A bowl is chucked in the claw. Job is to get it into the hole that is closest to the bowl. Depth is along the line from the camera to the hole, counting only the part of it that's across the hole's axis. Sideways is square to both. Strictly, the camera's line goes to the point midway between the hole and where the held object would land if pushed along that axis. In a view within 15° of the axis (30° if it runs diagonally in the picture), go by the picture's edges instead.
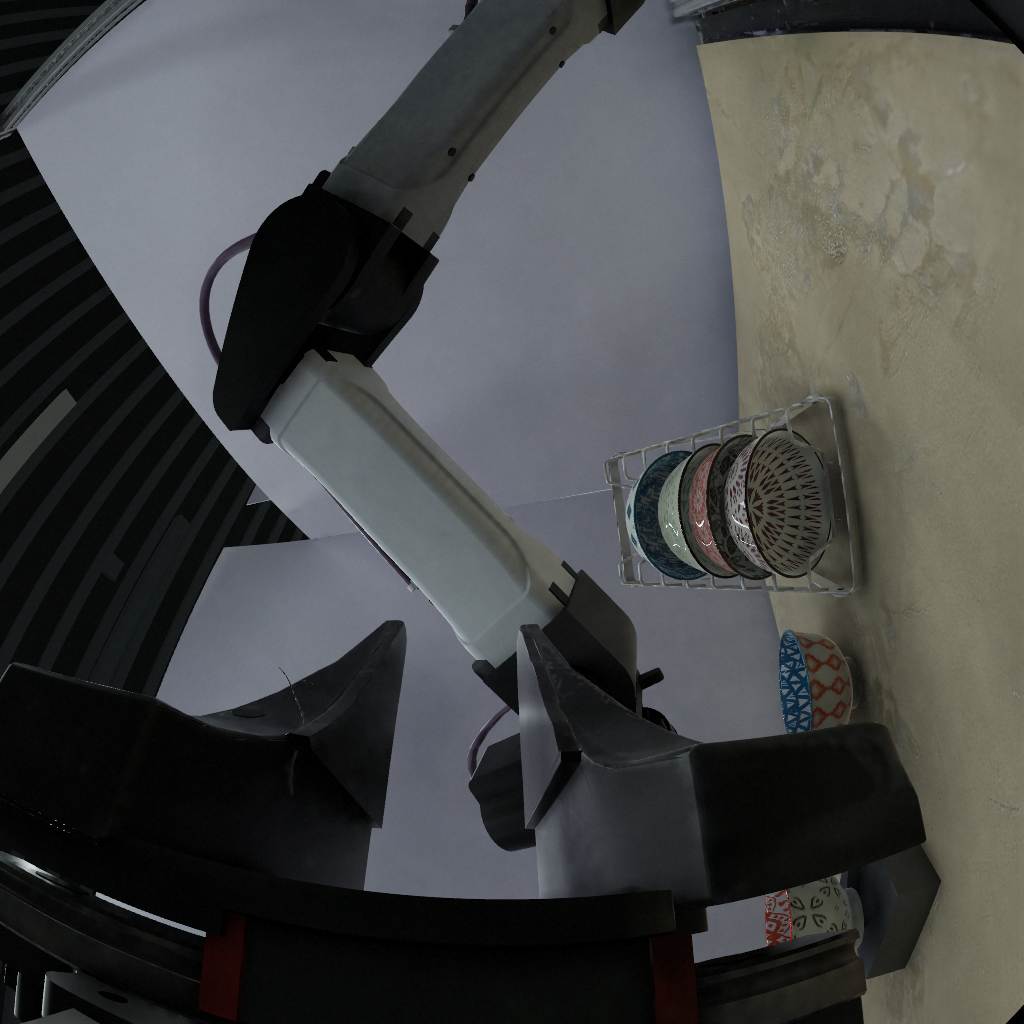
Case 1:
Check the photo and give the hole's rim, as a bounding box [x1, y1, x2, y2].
[847, 858, 871, 930]
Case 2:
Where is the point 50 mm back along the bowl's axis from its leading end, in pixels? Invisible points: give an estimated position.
(788, 932)
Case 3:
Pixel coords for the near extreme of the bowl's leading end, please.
(864, 916)
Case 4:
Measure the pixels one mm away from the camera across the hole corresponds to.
0.4
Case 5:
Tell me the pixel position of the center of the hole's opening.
(858, 894)
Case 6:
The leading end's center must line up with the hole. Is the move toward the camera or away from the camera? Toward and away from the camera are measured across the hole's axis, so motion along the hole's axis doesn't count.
away
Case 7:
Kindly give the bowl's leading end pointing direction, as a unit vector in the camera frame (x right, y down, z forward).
[0.95, -0.16, -0.26]
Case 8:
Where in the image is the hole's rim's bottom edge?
(862, 930)
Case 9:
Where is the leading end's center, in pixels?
(854, 917)
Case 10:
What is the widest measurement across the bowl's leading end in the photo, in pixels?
62 px
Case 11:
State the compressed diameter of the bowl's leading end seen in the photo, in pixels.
19 px
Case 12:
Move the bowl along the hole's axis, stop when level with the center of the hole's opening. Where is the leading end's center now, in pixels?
(868, 914)
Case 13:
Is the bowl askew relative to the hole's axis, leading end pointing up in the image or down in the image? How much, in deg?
0°
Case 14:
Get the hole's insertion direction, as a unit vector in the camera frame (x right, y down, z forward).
[0.96, -0.15, -0.25]
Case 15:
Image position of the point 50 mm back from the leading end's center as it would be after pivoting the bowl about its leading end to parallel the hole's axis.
(788, 932)
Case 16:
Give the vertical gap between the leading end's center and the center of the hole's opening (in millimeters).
11.0 mm
